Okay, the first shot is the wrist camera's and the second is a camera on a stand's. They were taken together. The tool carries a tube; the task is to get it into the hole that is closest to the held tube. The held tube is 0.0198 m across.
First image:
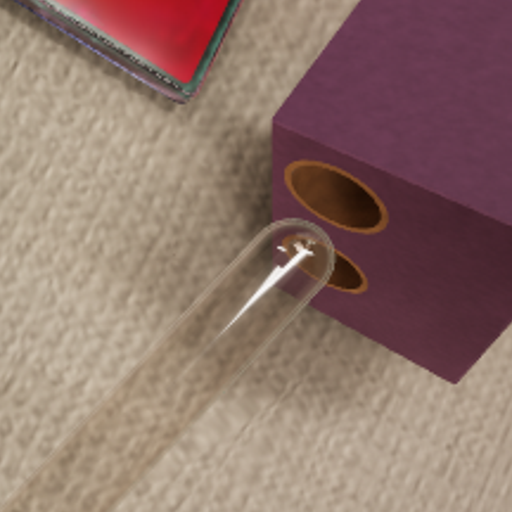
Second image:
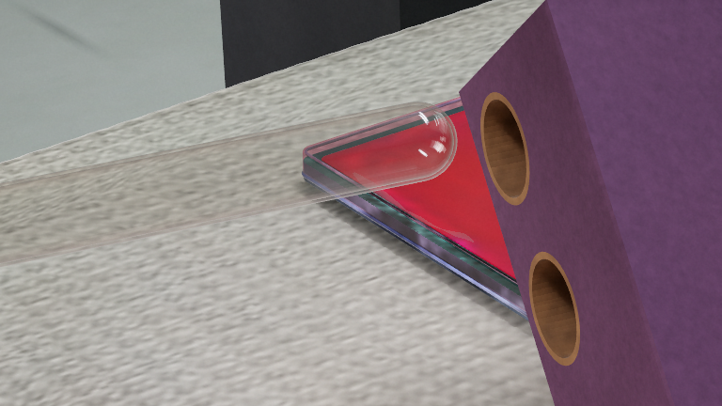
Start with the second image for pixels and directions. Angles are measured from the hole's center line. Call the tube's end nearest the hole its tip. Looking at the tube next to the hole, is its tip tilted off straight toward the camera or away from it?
Its tip is tilted off toward the camera.
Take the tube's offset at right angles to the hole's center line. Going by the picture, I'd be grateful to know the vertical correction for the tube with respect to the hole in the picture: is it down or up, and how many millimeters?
Down, 6.2 mm
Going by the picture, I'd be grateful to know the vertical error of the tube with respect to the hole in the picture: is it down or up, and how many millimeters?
Up, 6.2 mm
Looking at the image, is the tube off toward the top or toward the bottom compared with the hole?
It's off toward the top of the image.
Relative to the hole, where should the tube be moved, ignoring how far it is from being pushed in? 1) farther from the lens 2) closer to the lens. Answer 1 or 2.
1
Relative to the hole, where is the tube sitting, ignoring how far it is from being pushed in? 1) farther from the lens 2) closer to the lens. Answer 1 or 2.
2
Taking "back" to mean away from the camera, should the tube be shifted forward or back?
back
